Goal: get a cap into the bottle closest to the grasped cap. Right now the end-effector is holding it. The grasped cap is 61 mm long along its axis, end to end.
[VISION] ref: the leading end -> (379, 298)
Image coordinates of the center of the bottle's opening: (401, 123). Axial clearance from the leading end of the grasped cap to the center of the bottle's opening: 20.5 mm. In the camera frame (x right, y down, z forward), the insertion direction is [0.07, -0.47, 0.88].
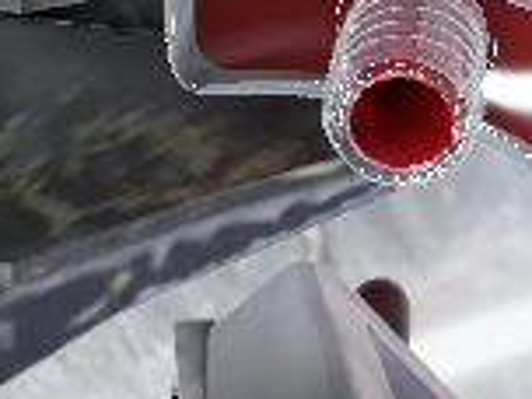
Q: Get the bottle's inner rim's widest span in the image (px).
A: 102
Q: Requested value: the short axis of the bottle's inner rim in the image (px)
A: 90
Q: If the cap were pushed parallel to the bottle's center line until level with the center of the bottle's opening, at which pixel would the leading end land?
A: (399, 147)
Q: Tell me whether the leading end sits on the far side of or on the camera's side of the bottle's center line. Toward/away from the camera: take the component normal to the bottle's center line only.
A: far side
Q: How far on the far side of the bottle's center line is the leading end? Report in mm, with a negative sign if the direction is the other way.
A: 1.9
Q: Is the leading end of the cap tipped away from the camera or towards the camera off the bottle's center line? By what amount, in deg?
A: Can't tell exactly from this view: somewhere between 8° towards and 26° away. A closer look or another angle would help.
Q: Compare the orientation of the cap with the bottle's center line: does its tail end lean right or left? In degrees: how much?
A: Hard to tell from this view: somewhere between 7° left and 27° right. I'd look again from closer, or from another side.
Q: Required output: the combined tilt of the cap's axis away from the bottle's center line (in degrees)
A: 5
